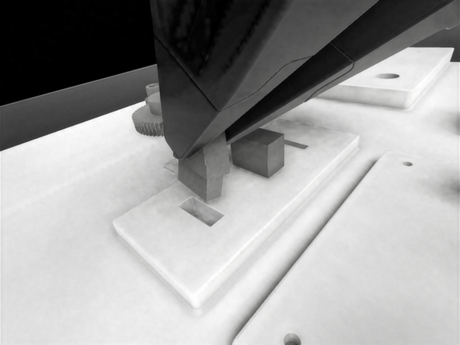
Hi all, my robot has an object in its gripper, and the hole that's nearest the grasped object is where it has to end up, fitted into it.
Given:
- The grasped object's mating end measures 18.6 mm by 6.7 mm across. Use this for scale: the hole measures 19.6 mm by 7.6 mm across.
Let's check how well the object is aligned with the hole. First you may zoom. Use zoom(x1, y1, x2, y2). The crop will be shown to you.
zoom(160, 120, 280, 240)
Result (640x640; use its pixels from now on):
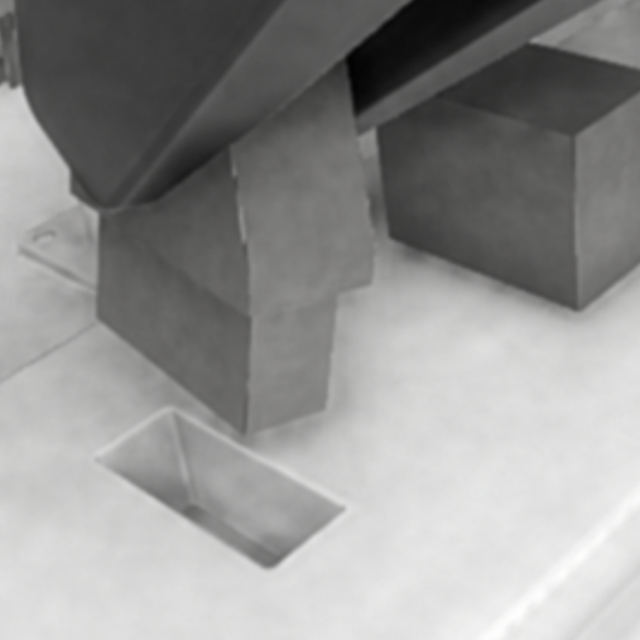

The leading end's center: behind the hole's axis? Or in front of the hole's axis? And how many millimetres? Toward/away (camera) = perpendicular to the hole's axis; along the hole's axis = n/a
Behind, 1 mm

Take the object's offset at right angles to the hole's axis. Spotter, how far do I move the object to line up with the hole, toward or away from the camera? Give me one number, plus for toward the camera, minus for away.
+1 mm

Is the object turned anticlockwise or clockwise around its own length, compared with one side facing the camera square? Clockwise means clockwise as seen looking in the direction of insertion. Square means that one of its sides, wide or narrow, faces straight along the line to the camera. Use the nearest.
Anticlockwise

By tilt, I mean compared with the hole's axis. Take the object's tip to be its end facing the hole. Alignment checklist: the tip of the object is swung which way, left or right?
left

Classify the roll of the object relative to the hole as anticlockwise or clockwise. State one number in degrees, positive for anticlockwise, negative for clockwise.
-7

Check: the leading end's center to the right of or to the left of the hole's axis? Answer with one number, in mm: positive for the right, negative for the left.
1

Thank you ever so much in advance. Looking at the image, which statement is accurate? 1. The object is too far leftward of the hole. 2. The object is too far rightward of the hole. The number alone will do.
2

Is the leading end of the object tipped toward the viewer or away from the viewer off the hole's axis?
Toward

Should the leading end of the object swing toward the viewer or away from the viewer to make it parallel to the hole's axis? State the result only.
Away
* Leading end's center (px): [206, 361]
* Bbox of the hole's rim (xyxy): [91, 404, 348, 570]
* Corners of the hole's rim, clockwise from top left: [91, 456], [168, 404], [348, 506], [268, 570]
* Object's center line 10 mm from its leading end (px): [214, 228]
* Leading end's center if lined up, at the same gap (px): [190, 374]
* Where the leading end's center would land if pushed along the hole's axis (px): [229, 467]
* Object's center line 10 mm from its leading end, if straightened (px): [179, 238]
